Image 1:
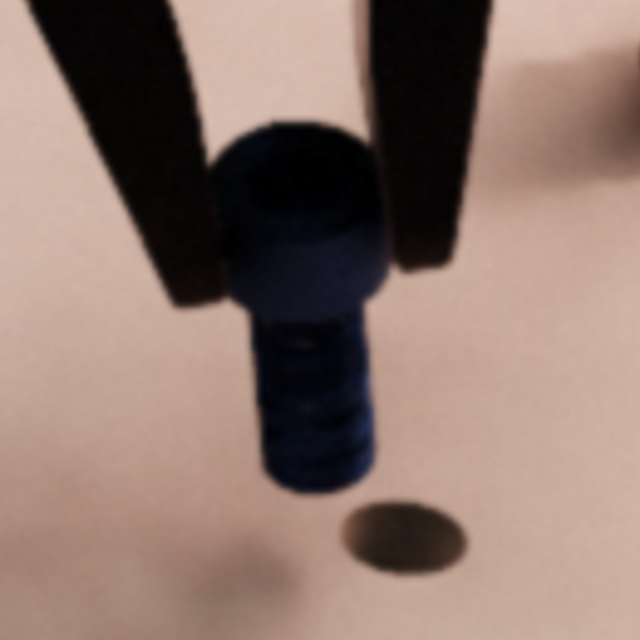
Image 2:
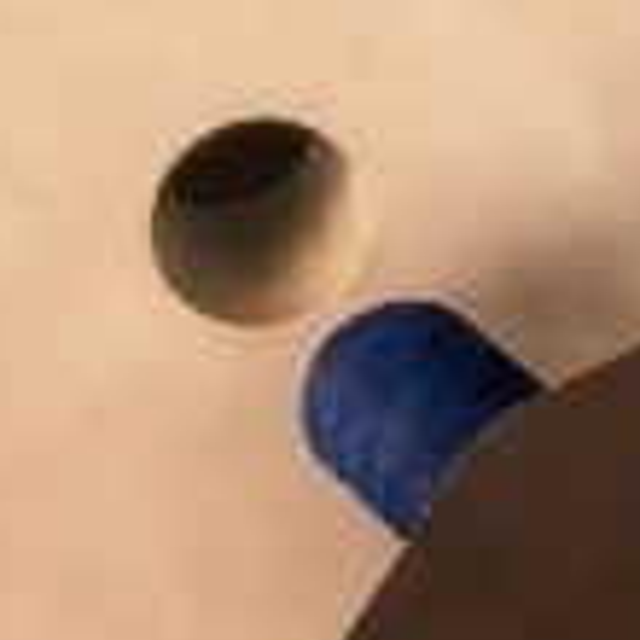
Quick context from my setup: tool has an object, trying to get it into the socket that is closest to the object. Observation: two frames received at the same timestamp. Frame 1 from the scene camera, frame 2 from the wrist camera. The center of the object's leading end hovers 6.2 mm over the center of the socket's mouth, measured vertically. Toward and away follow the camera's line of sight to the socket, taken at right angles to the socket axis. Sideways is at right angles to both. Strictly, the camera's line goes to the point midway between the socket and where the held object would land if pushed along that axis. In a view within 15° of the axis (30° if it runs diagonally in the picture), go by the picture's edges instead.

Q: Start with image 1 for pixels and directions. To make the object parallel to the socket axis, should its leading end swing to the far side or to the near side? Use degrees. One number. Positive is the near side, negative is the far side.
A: 11
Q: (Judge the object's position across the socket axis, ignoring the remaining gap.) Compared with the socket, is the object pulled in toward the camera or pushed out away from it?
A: Pulled in
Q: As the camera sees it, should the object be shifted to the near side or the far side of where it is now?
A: the far side
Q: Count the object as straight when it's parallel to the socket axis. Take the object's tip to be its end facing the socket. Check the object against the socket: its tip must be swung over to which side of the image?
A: Left
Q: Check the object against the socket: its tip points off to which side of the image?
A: Right
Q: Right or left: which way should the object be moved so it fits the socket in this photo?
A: right
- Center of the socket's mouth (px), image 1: x=402, y=537
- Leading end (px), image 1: x=319, y=460
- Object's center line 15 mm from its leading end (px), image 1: x=309, y=311
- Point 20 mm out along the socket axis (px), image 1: x=432, y=308
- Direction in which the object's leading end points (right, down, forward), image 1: [0.01, 0.71, 0.70]
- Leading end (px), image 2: x=389, y=388
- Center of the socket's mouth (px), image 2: x=262, y=224
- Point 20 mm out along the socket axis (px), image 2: x=338, y=415
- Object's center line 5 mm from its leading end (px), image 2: x=439, y=434
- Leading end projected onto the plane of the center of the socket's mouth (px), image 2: x=364, y=330
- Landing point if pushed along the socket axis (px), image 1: x=310, y=530
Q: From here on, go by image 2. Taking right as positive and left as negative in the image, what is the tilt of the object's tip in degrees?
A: -13°
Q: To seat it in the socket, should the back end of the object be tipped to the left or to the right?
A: left
